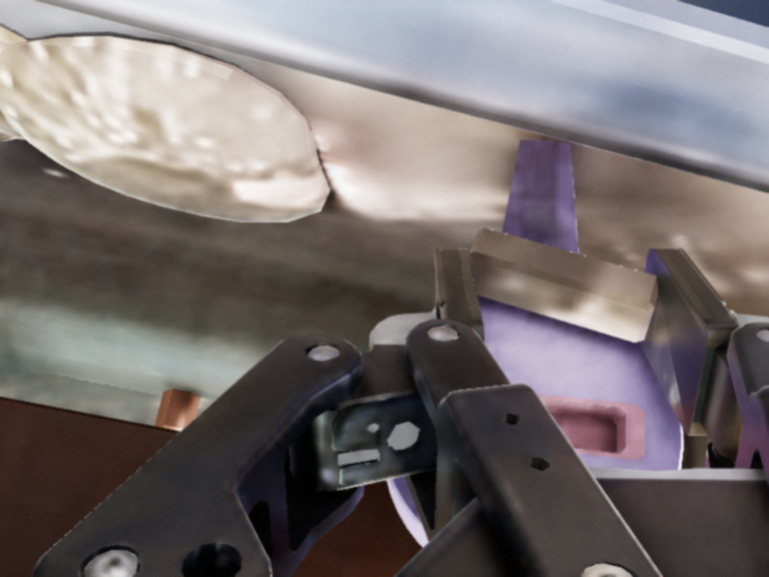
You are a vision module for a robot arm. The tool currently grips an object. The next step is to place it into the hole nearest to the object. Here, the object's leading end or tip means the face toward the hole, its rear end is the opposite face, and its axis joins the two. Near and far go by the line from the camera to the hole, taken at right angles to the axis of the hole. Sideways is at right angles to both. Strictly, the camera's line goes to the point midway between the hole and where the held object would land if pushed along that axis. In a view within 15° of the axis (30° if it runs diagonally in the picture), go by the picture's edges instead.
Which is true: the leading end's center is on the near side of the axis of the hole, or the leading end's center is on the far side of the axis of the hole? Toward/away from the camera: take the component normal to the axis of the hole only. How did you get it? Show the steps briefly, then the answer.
Leading end at (556, 304), hole at (528, 419)
Gap along the axis ≈ 3.6 mm
Pushed straight in, it lands at (554, 311)
Its miss has a component of 110.7 px to the far side
Scale that way ≈ 4.35 px/mm
Offset = 110.7 / 4.35 = 25.4 mm
Final answer: Far side
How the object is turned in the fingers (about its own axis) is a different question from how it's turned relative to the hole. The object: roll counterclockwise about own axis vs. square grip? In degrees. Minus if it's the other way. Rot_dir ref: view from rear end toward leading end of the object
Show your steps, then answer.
Across its leading end, its midline runs from (472, 279) to (646, 330)
Square in the fingers, that would run from (468, 304) to (646, 304)
So it's rolled about 21° clockwise
Final answer: -21
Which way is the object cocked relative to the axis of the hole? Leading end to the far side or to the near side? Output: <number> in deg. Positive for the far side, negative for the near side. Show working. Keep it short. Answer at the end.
If it were straight, the object would be seen about 26° from end-on
It's seen about 36° from end-on
Its rear end leans 36 - 26 = 10° to the far side, so its leading end points to the near side
Final answer: -10
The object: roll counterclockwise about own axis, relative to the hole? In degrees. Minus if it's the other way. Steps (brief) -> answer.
Across its leading end, its midline runs from (472, 279) to (646, 330)
Matched to the hole, that would run from (468, 296) to (647, 312)
So it's rolled about 14° clockwise
Final answer: -14
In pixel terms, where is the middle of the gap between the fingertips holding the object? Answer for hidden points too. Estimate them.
(552, 290)
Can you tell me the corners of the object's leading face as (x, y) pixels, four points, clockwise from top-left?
(479, 264), (650, 314), (641, 347), (466, 294)
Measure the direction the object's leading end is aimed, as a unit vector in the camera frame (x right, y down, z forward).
[0.04, 0.58, 0.81]
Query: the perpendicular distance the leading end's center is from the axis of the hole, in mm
25.5 mm
